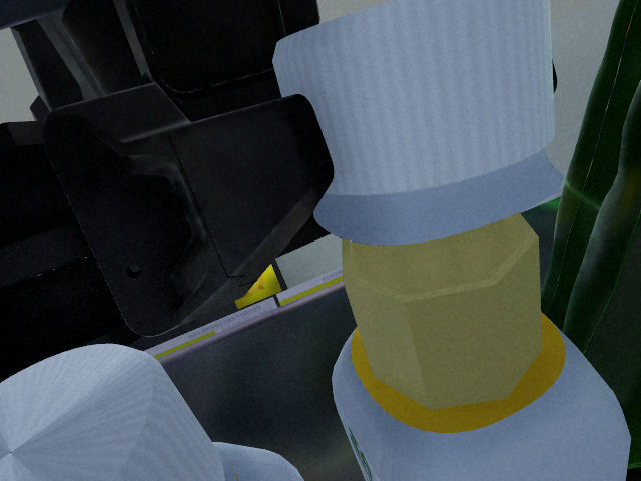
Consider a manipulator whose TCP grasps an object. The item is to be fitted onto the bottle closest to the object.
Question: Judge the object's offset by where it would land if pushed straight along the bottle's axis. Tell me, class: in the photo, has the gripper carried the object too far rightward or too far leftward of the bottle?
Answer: It has carried it too far rightward.

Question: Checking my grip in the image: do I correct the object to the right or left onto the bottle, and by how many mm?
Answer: Left, 1 mm

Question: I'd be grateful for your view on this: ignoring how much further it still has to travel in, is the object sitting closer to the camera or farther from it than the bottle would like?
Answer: farther

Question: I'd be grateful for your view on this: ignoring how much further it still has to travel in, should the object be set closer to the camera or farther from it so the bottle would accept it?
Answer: closer

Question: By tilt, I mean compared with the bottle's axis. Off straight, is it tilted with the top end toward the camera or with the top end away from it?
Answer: Top away

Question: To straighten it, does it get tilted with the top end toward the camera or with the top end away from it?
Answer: Top toward

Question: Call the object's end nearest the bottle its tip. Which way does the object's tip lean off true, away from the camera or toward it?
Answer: Toward
